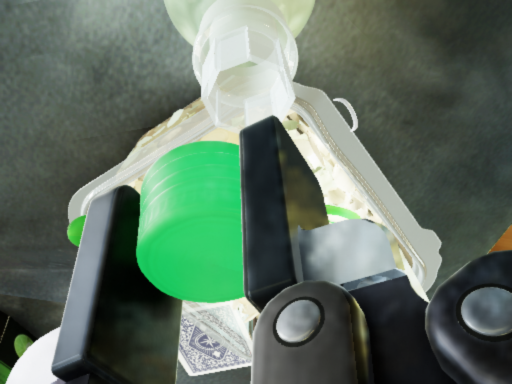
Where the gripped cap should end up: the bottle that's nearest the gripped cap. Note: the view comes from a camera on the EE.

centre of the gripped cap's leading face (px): [210, 189]
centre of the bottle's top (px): [248, 97]
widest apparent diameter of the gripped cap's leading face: 133 px
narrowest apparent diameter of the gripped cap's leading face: 99 px
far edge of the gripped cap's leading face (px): [213, 234]
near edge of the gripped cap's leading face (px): [207, 135]
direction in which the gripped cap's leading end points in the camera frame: [-0.08, -0.67, 0.74]
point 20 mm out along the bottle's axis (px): [252, 153]

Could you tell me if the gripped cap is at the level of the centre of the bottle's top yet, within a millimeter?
no
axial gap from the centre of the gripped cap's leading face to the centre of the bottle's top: 23 mm
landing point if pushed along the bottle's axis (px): [211, 122]
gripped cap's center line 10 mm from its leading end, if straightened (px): [209, 225]

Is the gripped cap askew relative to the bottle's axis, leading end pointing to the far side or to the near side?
near side

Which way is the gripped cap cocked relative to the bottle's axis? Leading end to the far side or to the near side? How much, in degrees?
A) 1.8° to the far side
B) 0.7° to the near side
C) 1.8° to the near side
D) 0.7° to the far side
C

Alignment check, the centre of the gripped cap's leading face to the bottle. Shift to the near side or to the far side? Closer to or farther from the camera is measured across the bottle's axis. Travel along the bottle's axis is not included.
near side

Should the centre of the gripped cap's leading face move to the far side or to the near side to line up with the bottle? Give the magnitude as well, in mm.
6 mm to the near side
